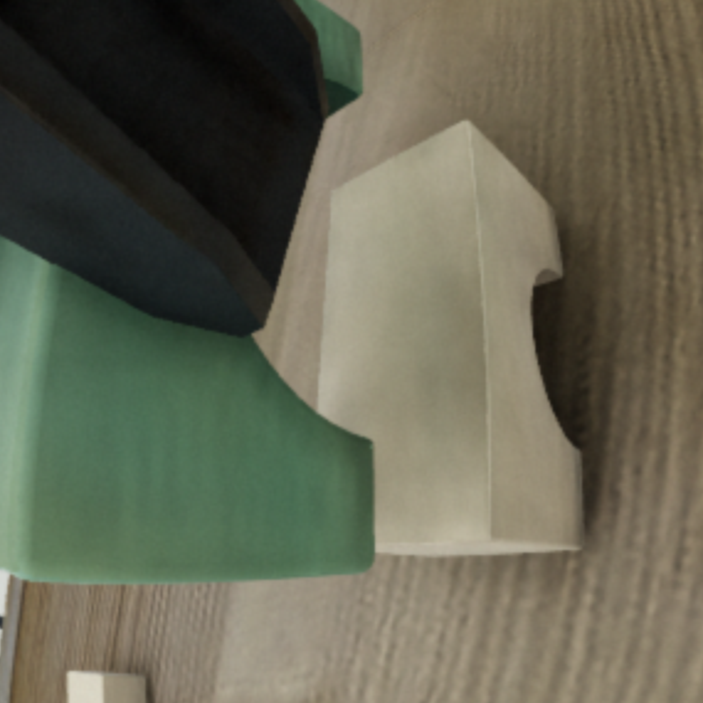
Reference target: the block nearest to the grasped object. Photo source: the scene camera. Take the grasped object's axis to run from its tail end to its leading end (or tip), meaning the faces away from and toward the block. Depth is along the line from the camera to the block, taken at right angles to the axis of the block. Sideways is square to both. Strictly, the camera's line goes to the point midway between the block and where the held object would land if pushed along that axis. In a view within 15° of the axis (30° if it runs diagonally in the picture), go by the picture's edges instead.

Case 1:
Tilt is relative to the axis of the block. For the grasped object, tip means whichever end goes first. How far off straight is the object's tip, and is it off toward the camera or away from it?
2°, away from the camera

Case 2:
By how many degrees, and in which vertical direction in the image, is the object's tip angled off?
4° up

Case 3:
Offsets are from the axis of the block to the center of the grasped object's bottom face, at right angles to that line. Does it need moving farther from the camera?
Yes.

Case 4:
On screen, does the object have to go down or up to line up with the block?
Up
